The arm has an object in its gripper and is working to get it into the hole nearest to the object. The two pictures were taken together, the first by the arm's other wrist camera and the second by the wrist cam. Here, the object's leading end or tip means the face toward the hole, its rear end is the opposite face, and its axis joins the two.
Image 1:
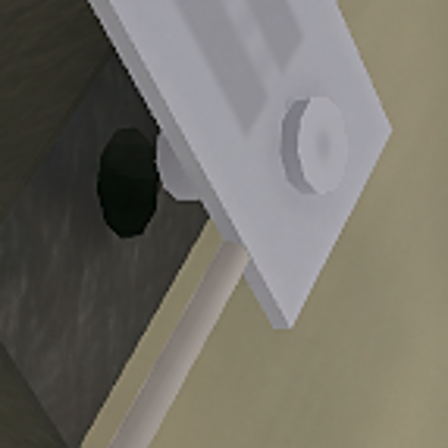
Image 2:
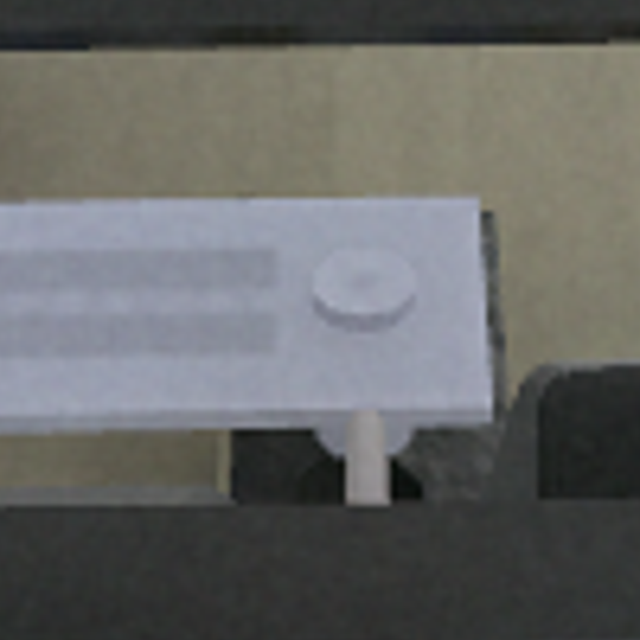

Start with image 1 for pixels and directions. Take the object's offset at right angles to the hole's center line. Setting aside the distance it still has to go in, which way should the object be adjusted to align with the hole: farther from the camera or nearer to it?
Nearer
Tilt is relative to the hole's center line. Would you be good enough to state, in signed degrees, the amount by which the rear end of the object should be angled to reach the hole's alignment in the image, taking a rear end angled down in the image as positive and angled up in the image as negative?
+4°
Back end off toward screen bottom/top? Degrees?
Toward screen top, 4°
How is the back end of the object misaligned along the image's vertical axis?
Tilted up
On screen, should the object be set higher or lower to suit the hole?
lower
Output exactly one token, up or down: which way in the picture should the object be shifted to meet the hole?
down
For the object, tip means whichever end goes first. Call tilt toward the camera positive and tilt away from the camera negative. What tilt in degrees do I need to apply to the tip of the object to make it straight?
+3°
